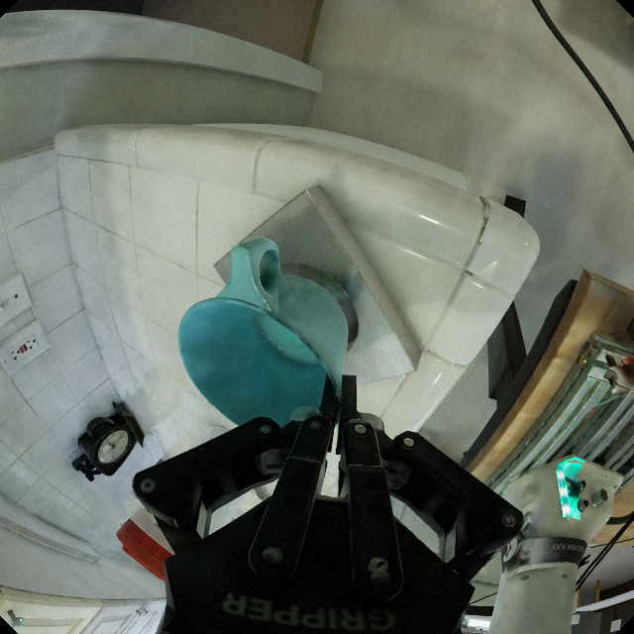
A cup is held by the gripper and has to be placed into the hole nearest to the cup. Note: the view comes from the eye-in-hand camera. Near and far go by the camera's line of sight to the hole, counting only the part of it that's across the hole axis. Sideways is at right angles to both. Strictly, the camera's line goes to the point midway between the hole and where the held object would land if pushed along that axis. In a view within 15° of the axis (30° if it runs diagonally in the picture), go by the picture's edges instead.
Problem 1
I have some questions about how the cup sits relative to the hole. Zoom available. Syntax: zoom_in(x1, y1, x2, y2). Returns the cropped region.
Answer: zoom_in(220, 200, 440, 420)
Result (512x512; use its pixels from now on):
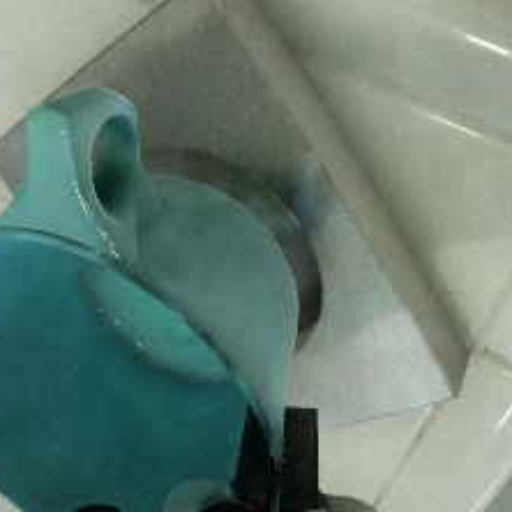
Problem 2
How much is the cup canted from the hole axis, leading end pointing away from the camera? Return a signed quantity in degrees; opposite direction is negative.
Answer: 2
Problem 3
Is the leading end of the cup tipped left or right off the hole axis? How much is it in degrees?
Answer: left, 3°
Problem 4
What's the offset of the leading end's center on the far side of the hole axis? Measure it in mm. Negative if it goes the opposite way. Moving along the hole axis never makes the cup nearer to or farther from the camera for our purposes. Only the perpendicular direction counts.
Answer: -3
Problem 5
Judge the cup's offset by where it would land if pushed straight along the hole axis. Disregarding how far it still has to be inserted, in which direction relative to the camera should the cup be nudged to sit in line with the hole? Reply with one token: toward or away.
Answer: away
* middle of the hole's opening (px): (199, 267)
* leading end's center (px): (185, 281)
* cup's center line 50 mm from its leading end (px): (100, 390)
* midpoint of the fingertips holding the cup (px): (277, 438)
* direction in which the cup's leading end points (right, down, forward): [0.36, -0.51, 0.78]
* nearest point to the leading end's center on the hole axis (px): (180, 288)
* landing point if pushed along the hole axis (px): (204, 260)
